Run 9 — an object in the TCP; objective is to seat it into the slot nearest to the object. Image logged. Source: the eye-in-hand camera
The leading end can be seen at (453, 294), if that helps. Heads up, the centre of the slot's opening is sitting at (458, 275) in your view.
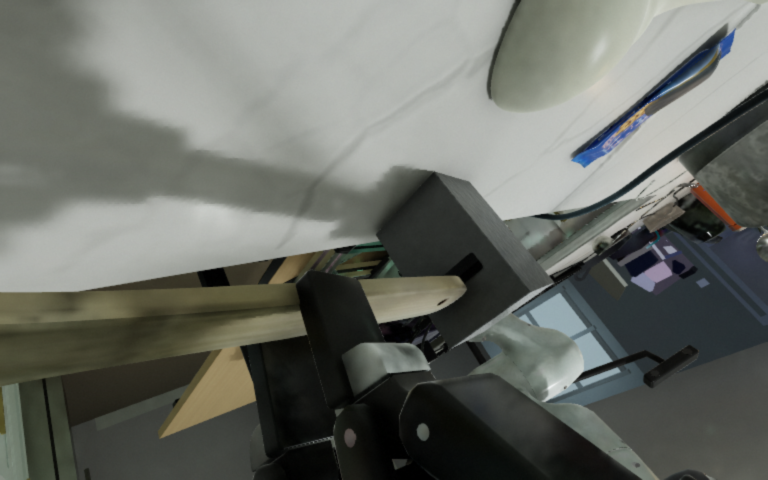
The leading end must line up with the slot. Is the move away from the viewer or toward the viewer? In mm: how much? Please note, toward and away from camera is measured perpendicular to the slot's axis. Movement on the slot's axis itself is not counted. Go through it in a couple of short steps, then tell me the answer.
Leading end at (453, 294), slot at (458, 275)
Gap along the axis ≈ 2.5 mm
Pushed straight in, it lands at (455, 293)
Its miss has a component of 7.8 px away from the viewer
Scale that way ≈ 1.54 px/mm
Offset = 7.8 / 1.54 = 5.1 mm
Answer: 5.1 mm toward
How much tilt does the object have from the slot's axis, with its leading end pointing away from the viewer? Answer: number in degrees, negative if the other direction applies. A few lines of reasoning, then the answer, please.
Leading end at (453, 294)
50 mm back along its center line: (410, 297)
If it were straight, that would be at (404, 307)
The difference has a component of 7.2 px toward the viewer
At about 1.73 px/mm, that's 7.2 / 1.73 = 4.2 mm
Its back end leans asin(4.2 / 50) = 5° that way, so its leading end points away from the viewer
Answer: 5
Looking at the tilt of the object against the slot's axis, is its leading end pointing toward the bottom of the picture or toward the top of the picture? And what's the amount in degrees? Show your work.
Leading end at (453, 294)
50 mm back along its center line: (410, 297)
If it were straight, that would be at (404, 307)
The difference has a component of 8.1 px toward the top of the picture
At about 2.16 px/mm, that's 8.1 / 2.16 = 3.7 mm
Its back end leans asin(3.7 / 50) = 4° that way, so its leading end points toward the bottom of the picture
Answer: 4 degrees down
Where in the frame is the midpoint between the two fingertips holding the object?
(303, 306)
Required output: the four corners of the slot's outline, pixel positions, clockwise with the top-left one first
(435, 282), (471, 251), (484, 267), (446, 298)
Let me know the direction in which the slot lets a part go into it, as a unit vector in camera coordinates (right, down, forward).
[0.61, 0.00, 0.79]
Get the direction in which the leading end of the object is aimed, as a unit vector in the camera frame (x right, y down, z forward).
[0.56, 0.09, 0.82]
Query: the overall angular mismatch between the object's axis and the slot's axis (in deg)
6
